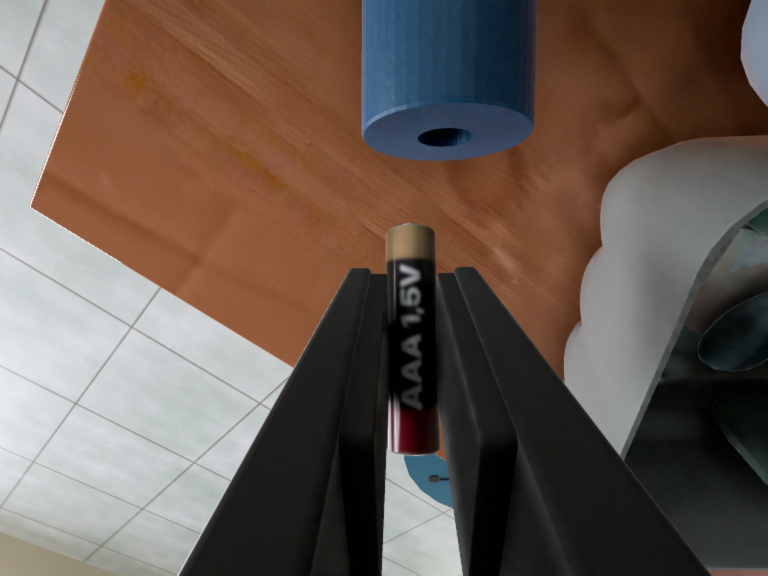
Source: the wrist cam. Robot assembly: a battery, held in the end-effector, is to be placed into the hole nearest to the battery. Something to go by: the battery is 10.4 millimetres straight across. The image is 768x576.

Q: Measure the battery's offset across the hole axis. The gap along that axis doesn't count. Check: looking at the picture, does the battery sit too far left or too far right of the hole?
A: Too far left

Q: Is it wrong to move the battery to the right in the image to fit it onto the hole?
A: No

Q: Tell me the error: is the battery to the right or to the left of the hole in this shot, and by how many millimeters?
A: To the left, 7 millimeters

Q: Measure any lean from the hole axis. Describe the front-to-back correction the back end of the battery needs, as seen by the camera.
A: Leaning away from the camera

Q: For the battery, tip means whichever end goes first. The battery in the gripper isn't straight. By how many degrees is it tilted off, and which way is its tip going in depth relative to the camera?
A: 13.0°, tip away from the camera

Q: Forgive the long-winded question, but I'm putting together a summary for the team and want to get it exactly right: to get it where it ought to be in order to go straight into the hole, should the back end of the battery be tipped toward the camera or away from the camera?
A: Away

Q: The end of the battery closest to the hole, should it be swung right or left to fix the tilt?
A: It should be swung right.

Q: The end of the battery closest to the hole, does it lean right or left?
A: It leans left.

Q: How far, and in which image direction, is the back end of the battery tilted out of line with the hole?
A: 1.8° to the right
